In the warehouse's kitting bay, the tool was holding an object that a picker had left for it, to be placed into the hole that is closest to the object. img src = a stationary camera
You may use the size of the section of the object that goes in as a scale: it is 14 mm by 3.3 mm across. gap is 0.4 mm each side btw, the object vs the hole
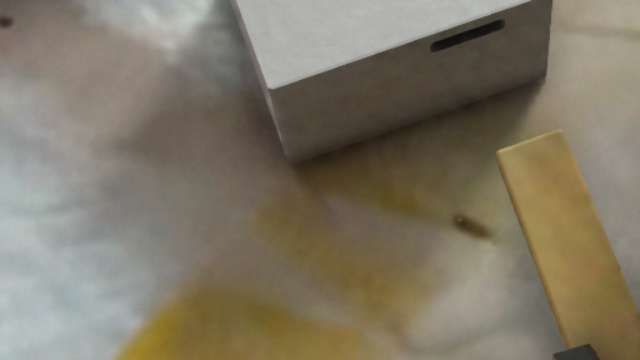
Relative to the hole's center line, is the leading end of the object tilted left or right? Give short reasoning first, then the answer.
Leading end at (527, 140)
30 mm back along its center line: (586, 290)
If it were straight, that would be at (590, 285)
The difference has a component of 5.5 px left
At about 5.69 px/mm, that's 5.5 / 5.69 = 1.0 mm
Its back end leans asin(1.0 / 30) = 2° that way, so its leading end points right
So: right
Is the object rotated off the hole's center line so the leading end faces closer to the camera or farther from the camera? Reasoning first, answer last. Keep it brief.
If it were straight, the object would be seen about 68° from end-on
It's seen about 73° from end-on
Its back end leans 73 - 68 = 5° farther from the camera, so its leading end points closer to the camera
So: closer
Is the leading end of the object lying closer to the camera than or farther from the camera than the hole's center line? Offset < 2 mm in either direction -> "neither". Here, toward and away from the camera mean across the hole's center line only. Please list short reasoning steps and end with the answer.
Leading end at (527, 140), hole at (467, 35)
Gap along the axis ≈ 22.0 mm
Pushed straight in, it lands at (484, 41)
Its miss has a component of 12.2 px farther from the camera
Scale that way ≈ 2.31 px/mm
Offset = 12.2 / 2.31 = 5.3 mm
So: farther
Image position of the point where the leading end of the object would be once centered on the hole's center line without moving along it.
(510, 135)
